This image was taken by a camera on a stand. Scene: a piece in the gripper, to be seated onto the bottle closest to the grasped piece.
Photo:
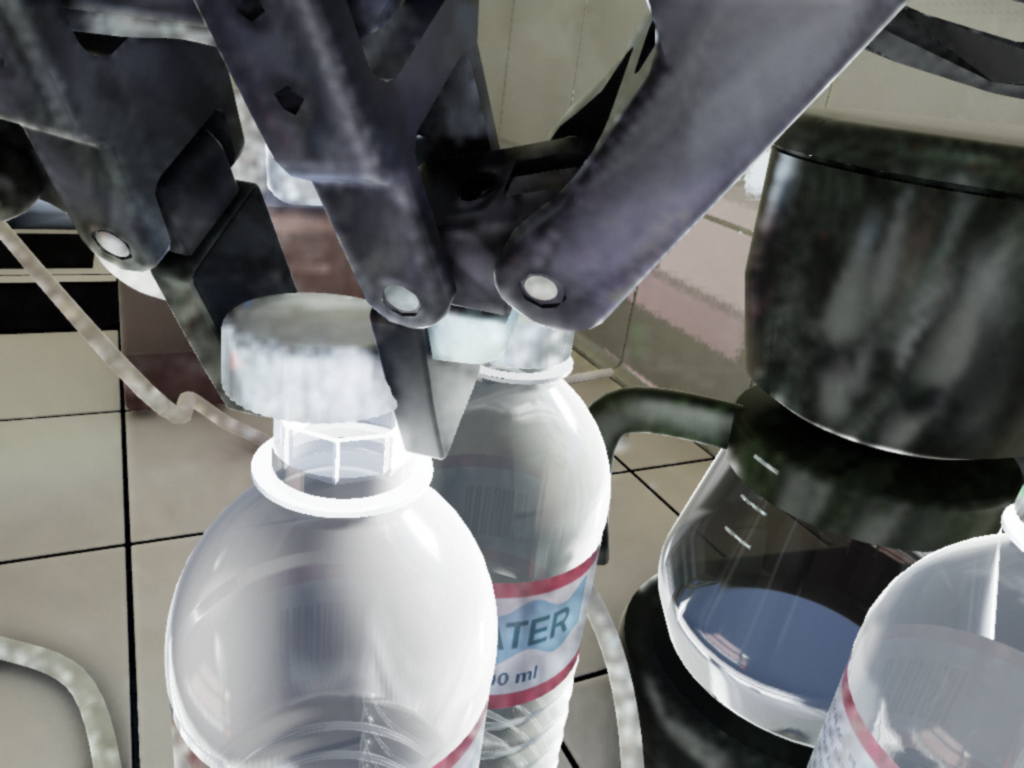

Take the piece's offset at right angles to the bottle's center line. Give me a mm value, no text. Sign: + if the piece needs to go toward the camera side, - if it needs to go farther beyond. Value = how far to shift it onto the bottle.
-5.4

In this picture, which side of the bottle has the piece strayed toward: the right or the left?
It has strayed toward the left.

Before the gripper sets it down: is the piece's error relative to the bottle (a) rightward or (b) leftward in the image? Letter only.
b
